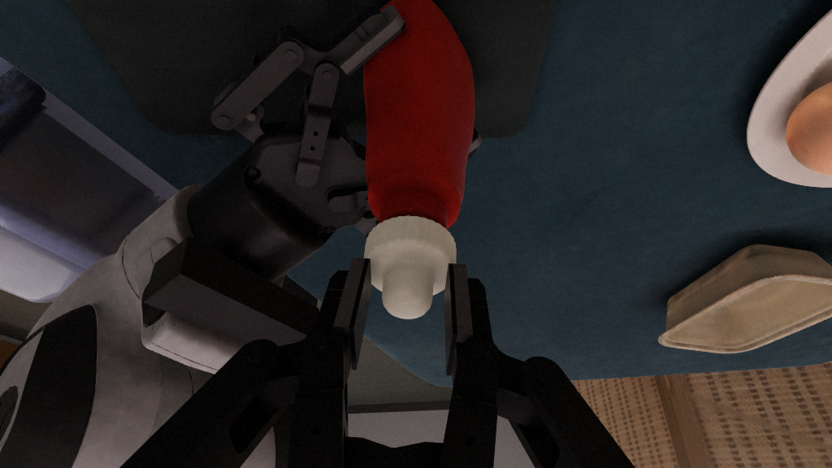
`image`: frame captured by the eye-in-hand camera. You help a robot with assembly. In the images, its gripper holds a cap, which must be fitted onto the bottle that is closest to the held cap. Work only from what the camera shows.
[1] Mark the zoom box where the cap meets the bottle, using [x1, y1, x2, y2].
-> [310, 180, 490, 360]
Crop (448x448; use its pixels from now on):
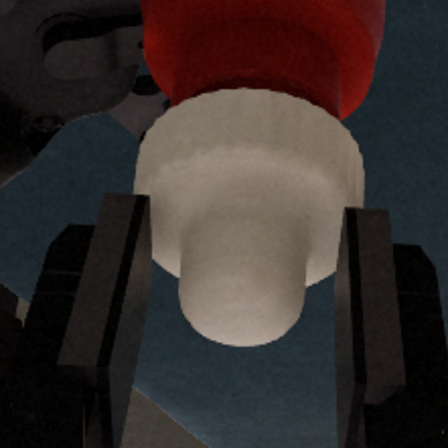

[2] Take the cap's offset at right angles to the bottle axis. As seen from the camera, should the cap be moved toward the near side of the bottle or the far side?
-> near

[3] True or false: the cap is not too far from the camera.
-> False

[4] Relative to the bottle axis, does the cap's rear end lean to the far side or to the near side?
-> near side

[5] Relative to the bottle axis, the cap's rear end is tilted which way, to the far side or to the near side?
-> near side

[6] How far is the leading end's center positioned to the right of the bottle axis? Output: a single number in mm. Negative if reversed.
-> 0.0
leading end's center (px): [250, 169]
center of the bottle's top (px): [254, 125]
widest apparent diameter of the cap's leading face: 225 px
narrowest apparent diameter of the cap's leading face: 153 px
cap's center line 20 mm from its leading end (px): [243, 262]
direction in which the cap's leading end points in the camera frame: [0.04, -0.71, 0.70]
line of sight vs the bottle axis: 54.2°
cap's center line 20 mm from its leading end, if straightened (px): [243, 273]
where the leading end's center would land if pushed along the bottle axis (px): [253, 131]
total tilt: 9.4°
